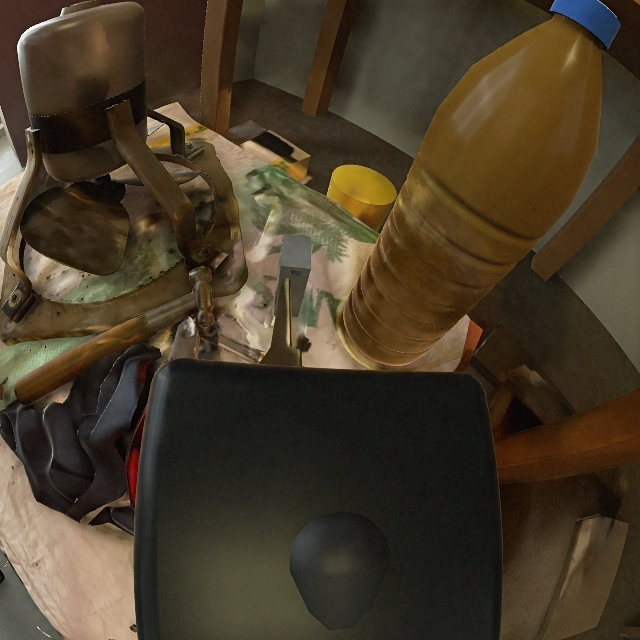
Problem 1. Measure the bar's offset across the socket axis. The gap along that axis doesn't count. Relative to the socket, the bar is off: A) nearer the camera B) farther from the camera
A
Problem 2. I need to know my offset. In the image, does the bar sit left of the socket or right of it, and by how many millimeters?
Left of it, 6.6 mm
